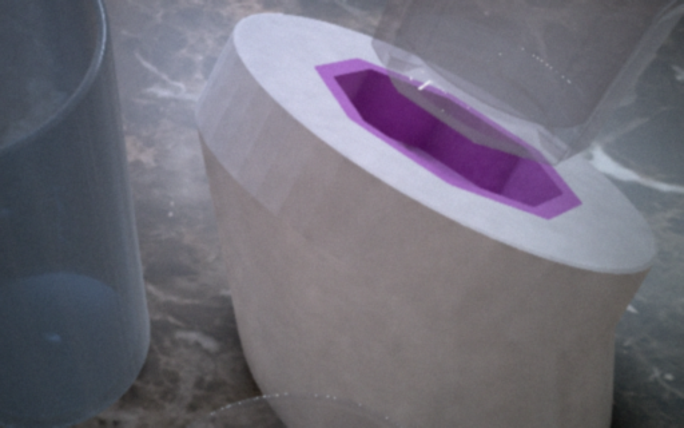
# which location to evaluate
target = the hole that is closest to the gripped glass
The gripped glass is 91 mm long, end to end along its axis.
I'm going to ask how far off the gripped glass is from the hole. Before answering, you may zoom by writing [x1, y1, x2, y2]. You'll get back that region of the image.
[240, 0, 630, 390]
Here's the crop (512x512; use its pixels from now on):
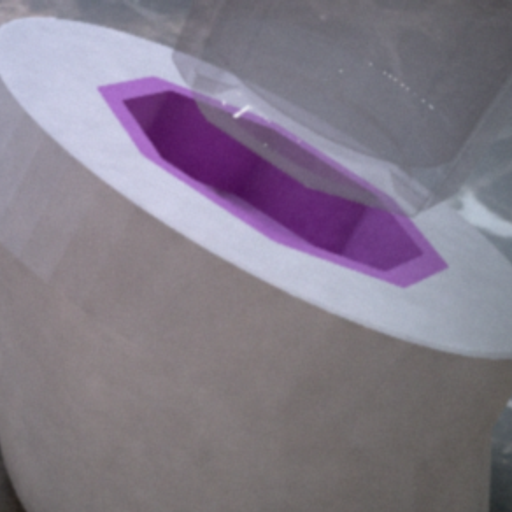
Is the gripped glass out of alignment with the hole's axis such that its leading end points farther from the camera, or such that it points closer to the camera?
farther
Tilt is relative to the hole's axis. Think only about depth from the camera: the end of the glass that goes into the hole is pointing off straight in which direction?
Away from the camera
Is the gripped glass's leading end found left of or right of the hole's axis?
right
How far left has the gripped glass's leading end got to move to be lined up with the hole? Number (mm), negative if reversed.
+2.0
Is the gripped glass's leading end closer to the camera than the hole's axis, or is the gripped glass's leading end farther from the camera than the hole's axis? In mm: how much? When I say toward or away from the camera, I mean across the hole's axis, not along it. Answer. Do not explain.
3.3 mm farther
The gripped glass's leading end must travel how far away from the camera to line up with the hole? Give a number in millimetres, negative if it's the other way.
-3.3
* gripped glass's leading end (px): (312,129)
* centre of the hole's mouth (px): (274,177)
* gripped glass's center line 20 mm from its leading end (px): (355,49)
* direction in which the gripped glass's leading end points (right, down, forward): [-0.43, 0.81, 0.40]
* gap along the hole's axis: 12.4 mm
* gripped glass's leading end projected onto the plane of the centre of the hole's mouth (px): (284,178)
